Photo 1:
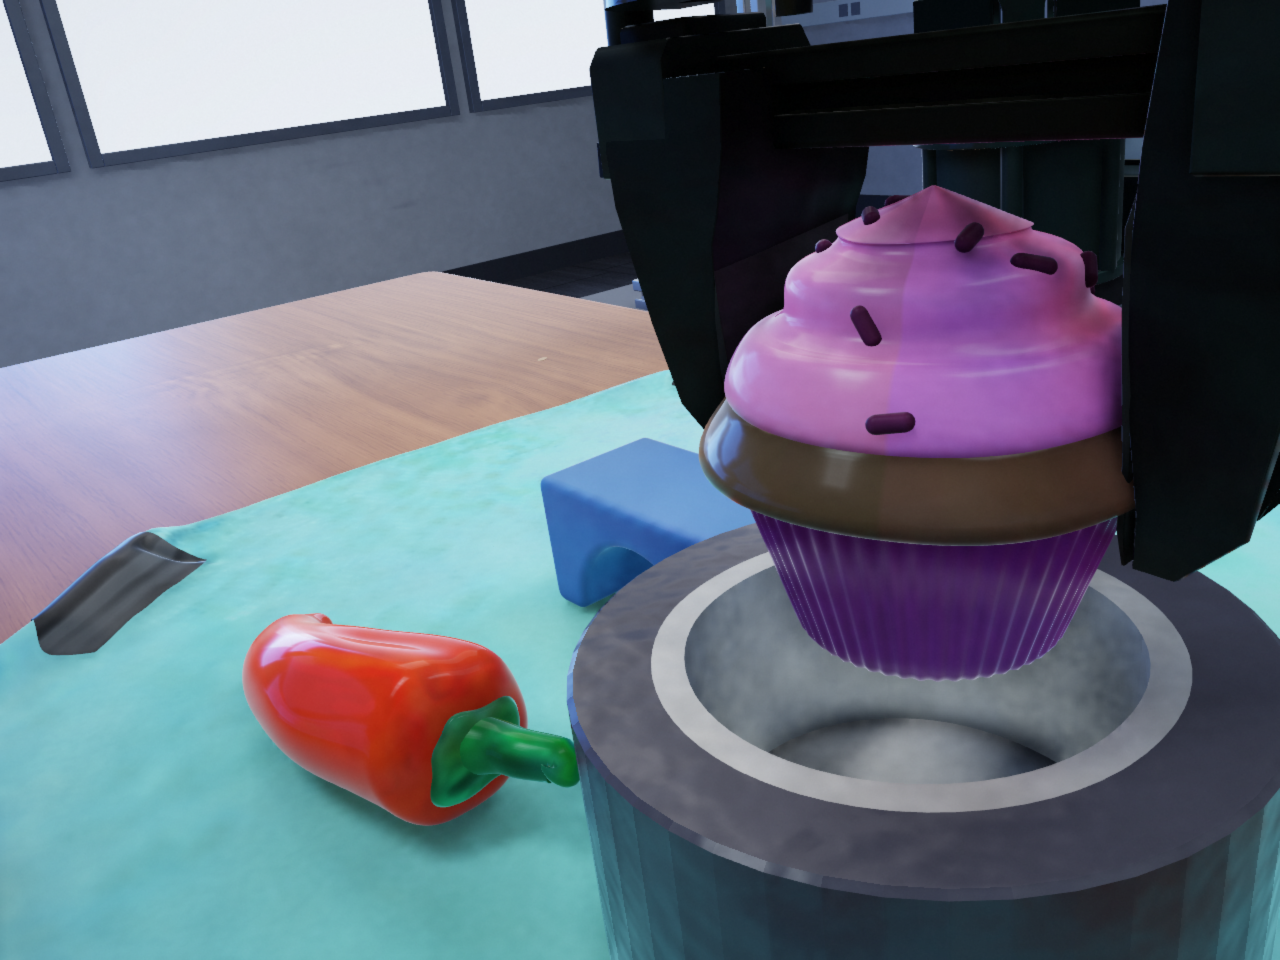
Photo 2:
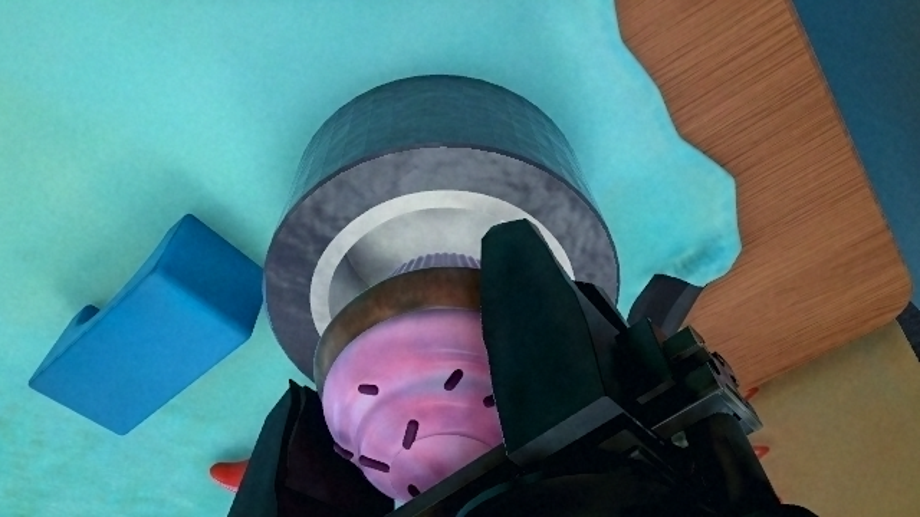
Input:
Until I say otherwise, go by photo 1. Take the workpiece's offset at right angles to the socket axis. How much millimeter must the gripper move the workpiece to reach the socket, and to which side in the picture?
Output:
2.7 mm to the left
